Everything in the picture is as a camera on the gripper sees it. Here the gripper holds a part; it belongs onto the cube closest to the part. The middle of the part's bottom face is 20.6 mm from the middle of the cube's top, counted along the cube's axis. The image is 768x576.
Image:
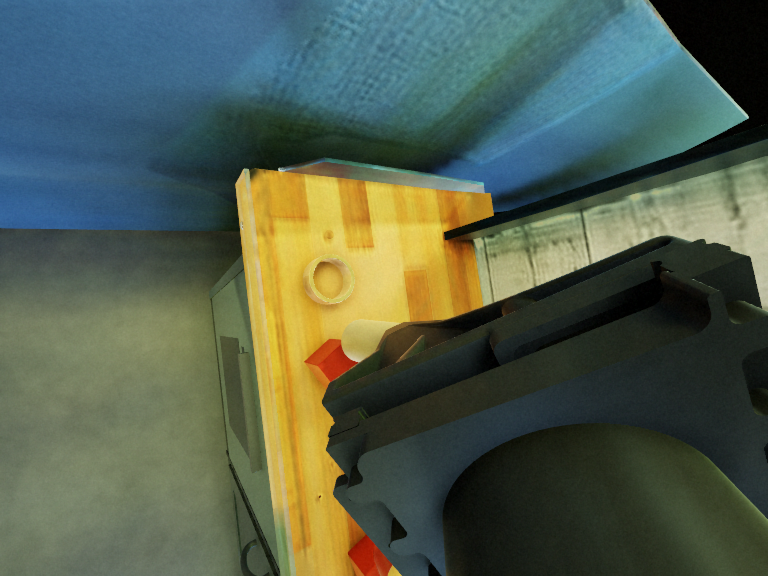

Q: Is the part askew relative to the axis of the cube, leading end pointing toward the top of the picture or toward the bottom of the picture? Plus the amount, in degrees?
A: 4 degrees up
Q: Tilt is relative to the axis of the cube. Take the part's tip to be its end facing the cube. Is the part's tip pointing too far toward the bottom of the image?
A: No
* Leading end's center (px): [359, 340]
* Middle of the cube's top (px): [343, 366]
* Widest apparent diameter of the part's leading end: 42 px
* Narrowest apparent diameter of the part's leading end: 36 px
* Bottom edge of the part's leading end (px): [355, 361]
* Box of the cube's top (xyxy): [317, 339, 367, 395]
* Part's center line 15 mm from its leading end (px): [370, 342]
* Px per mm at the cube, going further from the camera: 1.2
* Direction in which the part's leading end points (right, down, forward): [-0.53, 0.04, 0.85]
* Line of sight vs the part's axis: 28 degrees
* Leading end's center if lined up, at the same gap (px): [356, 369]
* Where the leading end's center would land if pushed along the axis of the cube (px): [346, 339]
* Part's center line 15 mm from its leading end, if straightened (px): [370, 340]
